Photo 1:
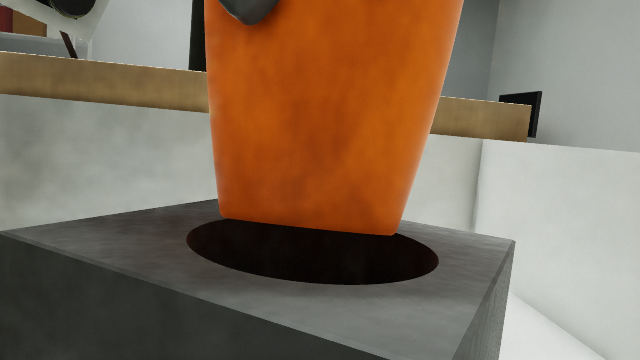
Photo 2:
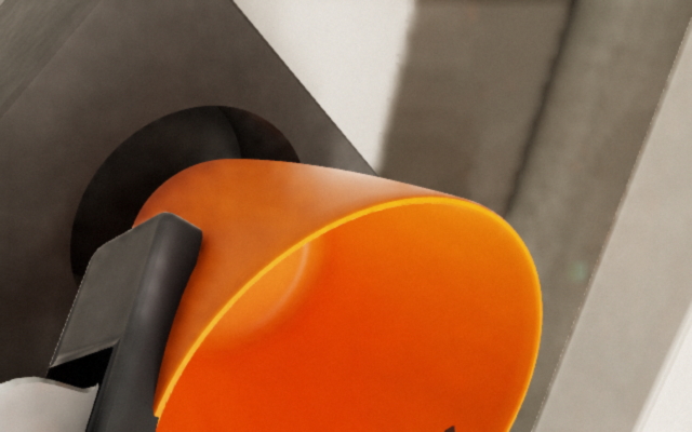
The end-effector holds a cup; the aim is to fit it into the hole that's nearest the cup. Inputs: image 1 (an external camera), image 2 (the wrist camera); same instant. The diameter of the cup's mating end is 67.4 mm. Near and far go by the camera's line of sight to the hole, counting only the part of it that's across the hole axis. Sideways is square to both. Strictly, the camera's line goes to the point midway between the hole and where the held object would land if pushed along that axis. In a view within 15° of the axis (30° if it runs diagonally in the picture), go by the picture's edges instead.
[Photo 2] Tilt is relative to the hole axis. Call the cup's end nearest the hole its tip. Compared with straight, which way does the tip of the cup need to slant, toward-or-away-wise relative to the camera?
Toward the camera

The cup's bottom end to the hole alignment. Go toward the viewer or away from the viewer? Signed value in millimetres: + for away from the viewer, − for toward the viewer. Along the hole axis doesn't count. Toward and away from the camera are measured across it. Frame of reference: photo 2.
-3.0

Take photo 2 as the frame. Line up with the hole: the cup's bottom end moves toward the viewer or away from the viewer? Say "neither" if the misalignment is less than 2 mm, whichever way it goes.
Toward

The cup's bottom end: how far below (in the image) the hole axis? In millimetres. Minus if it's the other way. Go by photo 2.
+0.5
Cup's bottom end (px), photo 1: (308, 226)
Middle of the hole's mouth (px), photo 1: (313, 241)
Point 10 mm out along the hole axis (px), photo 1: (316, 208)
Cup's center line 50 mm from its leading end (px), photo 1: (326, 58)
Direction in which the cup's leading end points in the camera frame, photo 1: [-0.10, 0.99, -0.08]
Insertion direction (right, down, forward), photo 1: [-0.09, 0.99, 0.12]
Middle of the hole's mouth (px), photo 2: (206, 231)
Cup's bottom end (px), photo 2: (221, 244)
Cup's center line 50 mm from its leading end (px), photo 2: (301, 333)
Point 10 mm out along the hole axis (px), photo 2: (224, 245)
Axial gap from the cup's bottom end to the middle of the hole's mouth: 5.1 mm
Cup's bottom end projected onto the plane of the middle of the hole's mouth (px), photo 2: (212, 237)
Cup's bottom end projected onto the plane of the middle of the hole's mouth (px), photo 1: (306, 243)

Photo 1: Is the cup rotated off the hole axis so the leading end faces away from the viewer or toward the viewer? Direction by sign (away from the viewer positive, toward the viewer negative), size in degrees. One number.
-11
